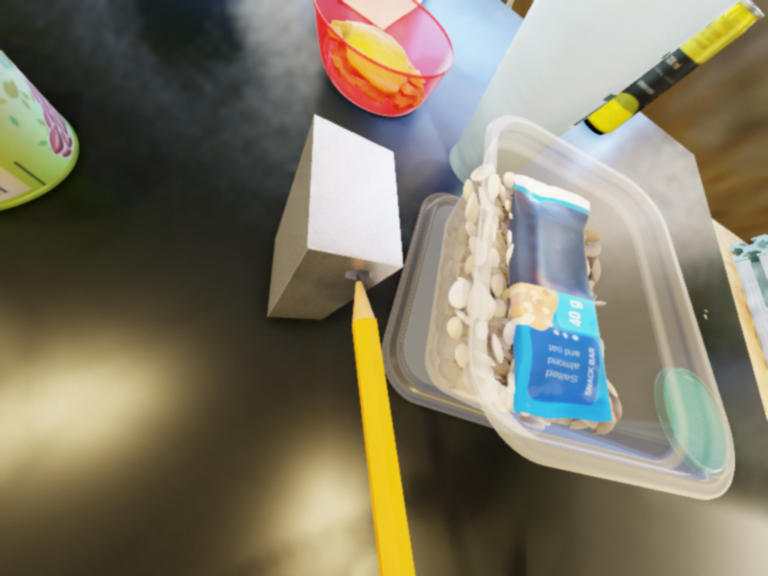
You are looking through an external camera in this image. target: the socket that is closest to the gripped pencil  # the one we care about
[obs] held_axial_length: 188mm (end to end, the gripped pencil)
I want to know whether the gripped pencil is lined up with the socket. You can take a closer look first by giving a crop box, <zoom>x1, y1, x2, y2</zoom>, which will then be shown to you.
<zoom>280, 220, 430, 370</zoom>
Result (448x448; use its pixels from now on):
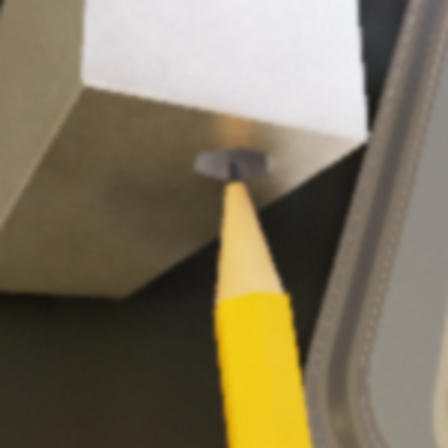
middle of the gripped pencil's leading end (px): [232, 161]
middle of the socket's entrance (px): [235, 164]
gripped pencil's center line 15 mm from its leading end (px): [249, 293]
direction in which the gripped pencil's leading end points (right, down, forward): [-0.16, -0.92, 0.36]
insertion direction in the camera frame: [-0.05, -0.95, 0.32]

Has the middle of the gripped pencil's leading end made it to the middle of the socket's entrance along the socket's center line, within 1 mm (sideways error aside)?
yes
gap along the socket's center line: 0.7 mm
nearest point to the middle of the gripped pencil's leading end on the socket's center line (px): [235, 170]
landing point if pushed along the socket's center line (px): [232, 156]

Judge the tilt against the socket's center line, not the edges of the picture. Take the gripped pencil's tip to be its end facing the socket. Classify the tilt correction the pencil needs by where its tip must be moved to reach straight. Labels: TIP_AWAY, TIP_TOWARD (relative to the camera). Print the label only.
TIP_TOWARD

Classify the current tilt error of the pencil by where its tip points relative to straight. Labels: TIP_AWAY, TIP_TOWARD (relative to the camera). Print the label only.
TIP_AWAY

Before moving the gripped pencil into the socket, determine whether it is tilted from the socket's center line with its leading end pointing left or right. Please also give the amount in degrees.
left, 5.7°

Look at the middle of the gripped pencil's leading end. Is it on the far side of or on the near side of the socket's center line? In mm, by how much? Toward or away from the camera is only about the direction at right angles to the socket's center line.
near side, 2.5 mm
